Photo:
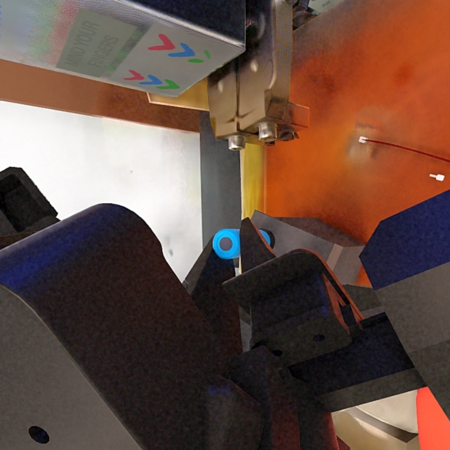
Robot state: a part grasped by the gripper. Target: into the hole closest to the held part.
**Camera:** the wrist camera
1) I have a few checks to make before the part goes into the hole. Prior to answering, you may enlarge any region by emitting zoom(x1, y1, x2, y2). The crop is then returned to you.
zoom(190, 200, 290, 300)
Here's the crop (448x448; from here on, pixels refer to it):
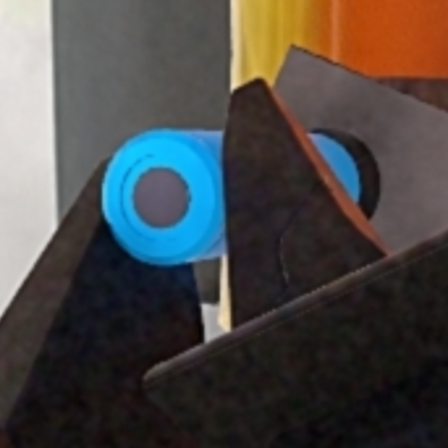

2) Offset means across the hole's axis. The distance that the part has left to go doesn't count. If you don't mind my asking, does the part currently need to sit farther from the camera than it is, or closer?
closer

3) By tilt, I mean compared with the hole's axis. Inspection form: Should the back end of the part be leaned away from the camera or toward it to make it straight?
The back end should be leaned 4° away from the camera.

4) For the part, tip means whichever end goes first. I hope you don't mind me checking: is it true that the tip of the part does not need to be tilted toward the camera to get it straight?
No

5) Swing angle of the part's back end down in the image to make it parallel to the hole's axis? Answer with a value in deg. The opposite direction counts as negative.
-5

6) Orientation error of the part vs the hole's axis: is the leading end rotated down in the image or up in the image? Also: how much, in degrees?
Up, 5 deg
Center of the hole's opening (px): [325, 186]
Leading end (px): [310, 186]
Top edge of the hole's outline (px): [337, 128]
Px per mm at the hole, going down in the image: 7.4
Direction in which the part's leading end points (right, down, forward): [0.41, 0.02, 0.91]
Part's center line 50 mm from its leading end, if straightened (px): [135, 148]
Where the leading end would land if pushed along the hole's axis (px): [319, 188]
